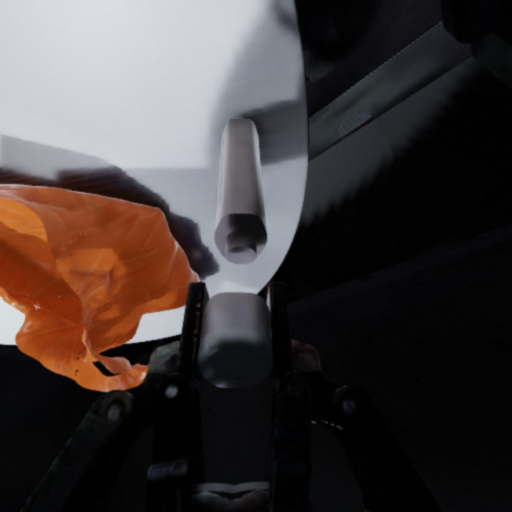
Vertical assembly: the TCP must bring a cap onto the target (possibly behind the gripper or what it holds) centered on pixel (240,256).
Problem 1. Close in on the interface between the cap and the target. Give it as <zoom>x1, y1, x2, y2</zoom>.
<zoom>100, 200, 330, 430</zoom>
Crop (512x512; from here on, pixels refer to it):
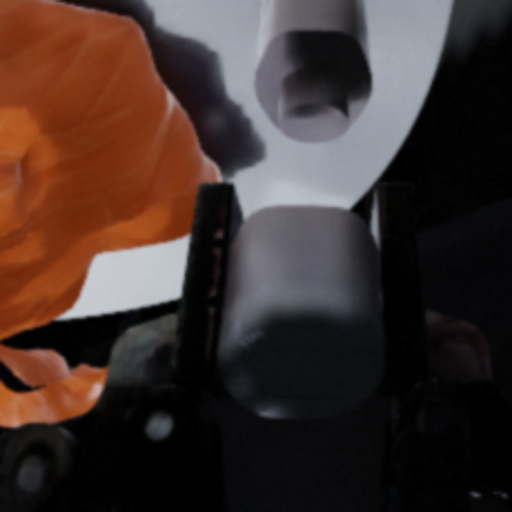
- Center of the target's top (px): [313, 125]
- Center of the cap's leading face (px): [304, 272]
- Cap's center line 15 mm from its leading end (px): [302, 343]
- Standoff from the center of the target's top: 4.23 cm
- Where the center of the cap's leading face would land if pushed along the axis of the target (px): [306, 104]
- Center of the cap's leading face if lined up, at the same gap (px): [313, 286]
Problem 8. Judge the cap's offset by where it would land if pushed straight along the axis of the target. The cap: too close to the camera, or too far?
Too close
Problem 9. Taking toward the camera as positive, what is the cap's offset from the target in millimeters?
8.7 mm
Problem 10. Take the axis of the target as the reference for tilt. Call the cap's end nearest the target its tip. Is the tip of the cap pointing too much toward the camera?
No
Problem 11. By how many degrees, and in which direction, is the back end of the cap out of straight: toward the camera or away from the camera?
10°, toward the camera
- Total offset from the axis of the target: 0.89 cm
